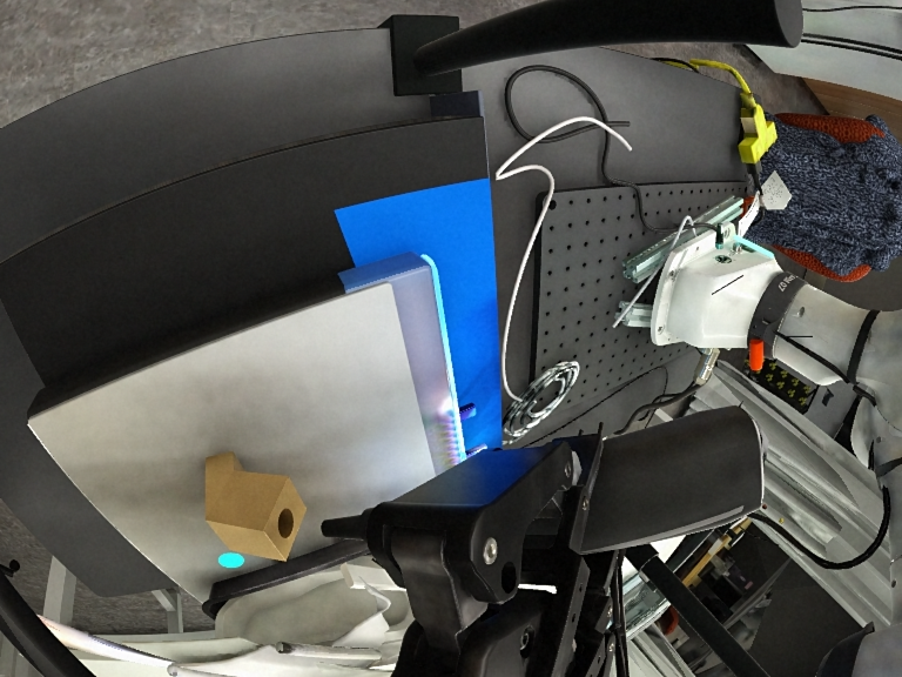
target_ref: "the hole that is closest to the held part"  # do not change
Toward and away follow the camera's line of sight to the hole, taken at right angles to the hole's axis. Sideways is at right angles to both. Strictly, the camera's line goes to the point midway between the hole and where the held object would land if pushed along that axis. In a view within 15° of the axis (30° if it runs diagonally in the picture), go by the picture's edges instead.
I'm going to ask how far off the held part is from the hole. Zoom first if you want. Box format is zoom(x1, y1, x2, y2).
zoom(250, 440, 400, 590)
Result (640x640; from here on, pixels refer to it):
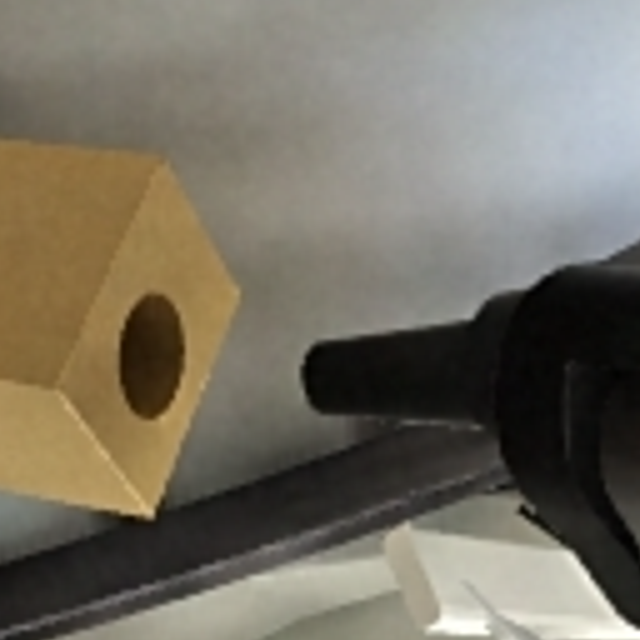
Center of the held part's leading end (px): (326, 378)
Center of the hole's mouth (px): (152, 356)
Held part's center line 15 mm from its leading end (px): (417, 375)
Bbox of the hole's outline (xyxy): [118, 292, 184, 420]
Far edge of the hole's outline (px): (184, 360)
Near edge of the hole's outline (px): (119, 351)
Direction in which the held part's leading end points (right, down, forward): [-0.91, 0.26, 0.32]
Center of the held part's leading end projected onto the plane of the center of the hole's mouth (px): (138, 355)
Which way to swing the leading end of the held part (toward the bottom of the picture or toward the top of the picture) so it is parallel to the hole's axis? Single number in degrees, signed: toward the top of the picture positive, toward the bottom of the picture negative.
+6
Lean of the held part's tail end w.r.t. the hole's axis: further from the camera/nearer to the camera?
Nearer
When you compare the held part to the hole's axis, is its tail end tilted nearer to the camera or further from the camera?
Nearer
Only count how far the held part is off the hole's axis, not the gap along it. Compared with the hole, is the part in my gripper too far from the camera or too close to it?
It's too close to the camera.
